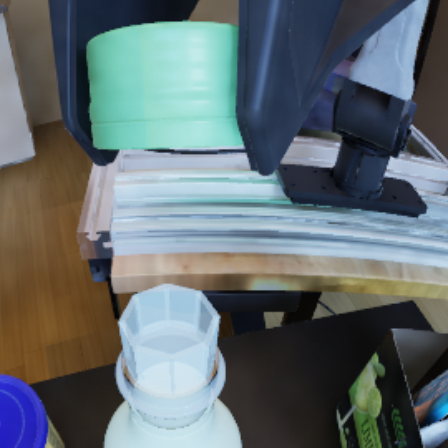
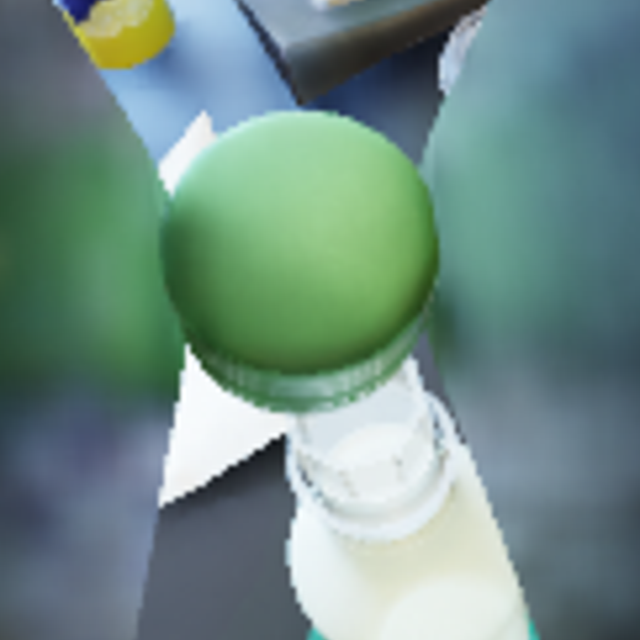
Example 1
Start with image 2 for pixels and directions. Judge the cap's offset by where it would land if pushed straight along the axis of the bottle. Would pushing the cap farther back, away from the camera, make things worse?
No
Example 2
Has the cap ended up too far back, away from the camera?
No
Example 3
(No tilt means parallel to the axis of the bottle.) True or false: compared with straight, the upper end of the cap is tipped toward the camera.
True
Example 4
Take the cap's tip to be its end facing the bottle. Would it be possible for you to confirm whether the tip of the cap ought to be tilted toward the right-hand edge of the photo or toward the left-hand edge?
It ought to be tilted toward the right-hand edge.
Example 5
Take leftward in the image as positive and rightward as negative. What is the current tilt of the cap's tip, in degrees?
6°
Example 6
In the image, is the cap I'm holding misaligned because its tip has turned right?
No
